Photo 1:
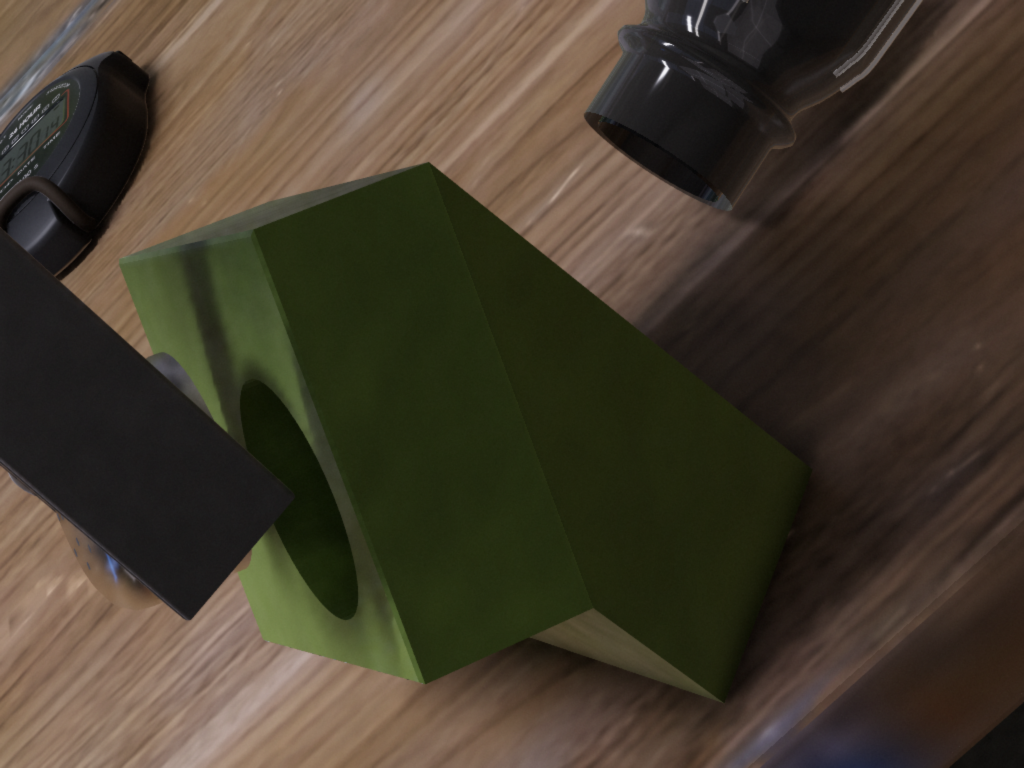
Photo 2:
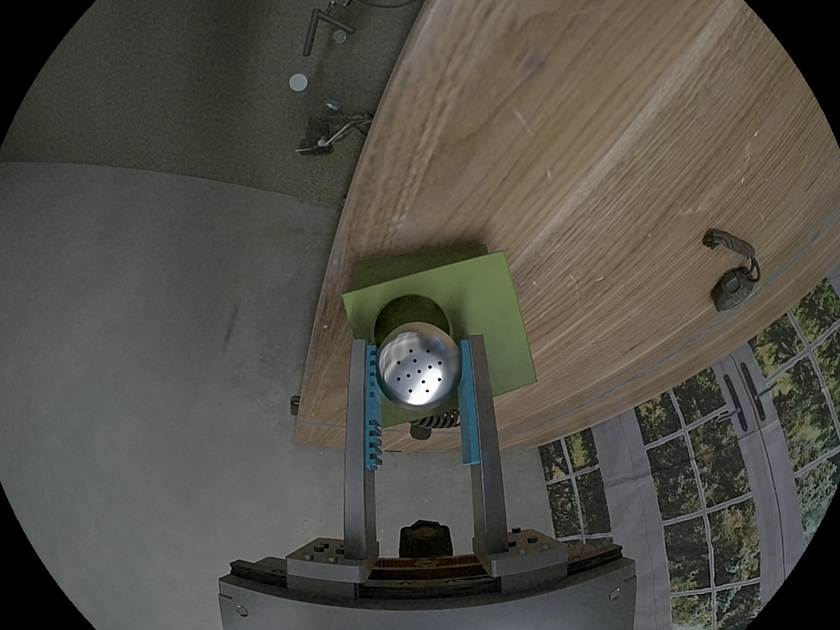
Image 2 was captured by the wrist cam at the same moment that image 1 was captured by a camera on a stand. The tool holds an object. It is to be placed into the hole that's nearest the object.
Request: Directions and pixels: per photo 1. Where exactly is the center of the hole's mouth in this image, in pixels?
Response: [297, 499]

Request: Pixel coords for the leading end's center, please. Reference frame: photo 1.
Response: [201, 461]

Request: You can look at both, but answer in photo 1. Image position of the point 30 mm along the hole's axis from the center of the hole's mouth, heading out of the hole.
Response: [110, 579]

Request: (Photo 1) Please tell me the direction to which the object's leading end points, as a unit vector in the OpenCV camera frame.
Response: [0.87, -0.35, 0.33]

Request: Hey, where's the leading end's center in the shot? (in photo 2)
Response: [417, 361]

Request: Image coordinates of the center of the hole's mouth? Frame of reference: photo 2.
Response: [411, 334]

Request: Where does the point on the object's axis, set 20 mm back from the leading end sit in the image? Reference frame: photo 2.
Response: [419, 370]

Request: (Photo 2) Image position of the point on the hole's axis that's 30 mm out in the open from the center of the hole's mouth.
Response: [412, 340]

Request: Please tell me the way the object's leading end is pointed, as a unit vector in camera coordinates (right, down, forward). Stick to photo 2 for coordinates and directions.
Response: [-0.03, -0.02, 1.00]

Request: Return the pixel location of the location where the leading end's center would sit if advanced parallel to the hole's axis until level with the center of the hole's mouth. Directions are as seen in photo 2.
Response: [417, 357]

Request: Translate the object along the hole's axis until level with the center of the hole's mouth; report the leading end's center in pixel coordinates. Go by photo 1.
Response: [272, 431]

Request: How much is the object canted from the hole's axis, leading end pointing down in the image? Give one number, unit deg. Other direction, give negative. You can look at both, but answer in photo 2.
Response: -1

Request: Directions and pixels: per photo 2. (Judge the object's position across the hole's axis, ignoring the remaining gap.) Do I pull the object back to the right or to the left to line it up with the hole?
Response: left

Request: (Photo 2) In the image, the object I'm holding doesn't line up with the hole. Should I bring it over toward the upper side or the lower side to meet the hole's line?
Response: upper

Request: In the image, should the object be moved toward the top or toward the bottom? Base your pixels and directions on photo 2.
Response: Top

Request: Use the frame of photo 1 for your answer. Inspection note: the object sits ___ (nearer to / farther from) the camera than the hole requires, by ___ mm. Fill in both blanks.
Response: Nearer to, 1.9 mm

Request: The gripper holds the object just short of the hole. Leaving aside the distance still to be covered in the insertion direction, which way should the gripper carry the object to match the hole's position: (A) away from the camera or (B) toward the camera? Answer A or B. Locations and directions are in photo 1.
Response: A
